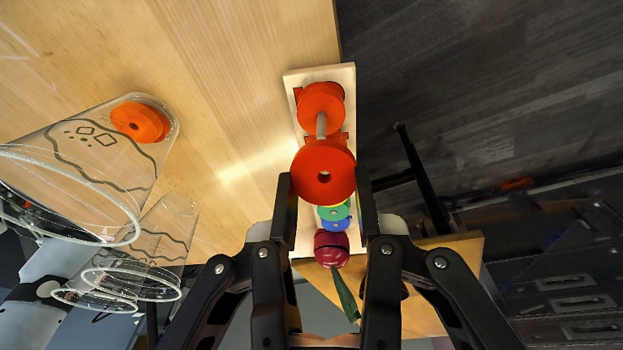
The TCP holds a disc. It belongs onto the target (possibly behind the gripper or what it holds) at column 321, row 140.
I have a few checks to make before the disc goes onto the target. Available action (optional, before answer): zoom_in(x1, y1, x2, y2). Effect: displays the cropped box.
zoom_in(270, 120, 370, 220)
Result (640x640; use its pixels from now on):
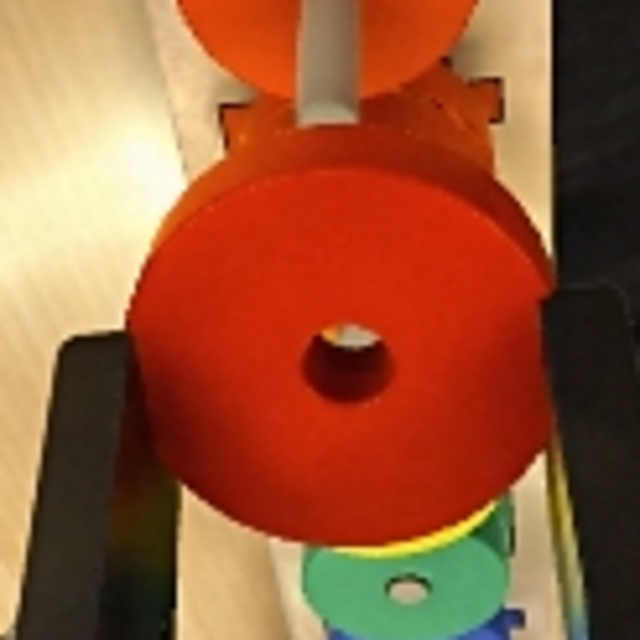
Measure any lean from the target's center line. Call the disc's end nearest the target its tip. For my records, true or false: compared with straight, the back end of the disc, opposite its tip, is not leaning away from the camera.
True
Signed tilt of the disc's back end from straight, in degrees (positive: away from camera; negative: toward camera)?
-15.2°
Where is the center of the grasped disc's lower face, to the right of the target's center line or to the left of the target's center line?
Right
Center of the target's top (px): (327, 130)
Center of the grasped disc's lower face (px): (346, 316)
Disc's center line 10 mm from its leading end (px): (341, 372)
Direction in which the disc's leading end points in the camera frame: [0.09, -0.49, 0.87]
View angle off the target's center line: 36.0°
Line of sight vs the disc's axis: 28.1°
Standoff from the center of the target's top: 28 mm
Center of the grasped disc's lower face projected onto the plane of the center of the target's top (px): (348, 130)
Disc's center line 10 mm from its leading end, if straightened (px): (346, 397)
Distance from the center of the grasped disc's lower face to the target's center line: 2 mm
